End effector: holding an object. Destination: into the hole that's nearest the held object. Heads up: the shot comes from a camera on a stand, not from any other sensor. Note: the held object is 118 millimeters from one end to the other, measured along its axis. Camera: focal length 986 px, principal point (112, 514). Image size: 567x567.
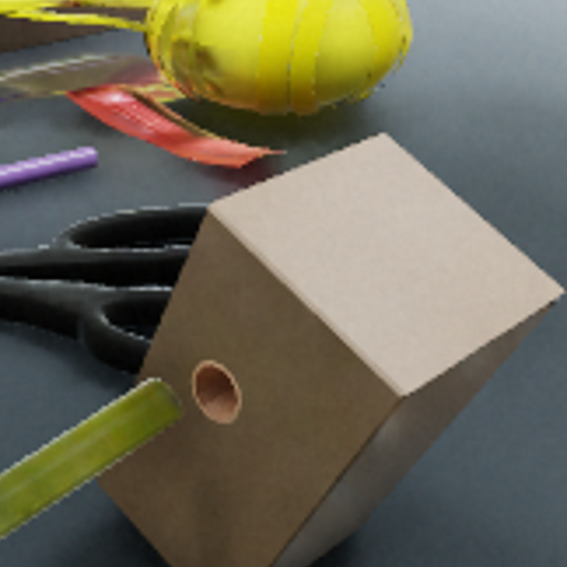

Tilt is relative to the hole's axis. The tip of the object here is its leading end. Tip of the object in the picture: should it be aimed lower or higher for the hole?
lower
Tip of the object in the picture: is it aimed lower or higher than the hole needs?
higher
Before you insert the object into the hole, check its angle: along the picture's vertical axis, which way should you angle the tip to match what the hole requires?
Down
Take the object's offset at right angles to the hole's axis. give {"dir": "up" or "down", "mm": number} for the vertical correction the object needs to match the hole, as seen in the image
{"dir": "down", "mm": 3}
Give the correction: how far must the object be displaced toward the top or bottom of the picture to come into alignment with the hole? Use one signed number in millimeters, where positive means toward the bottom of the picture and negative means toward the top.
+3 mm
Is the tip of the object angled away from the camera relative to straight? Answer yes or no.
no
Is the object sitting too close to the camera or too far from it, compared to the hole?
Too far
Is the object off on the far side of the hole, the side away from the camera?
Yes
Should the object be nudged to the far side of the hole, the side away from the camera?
No
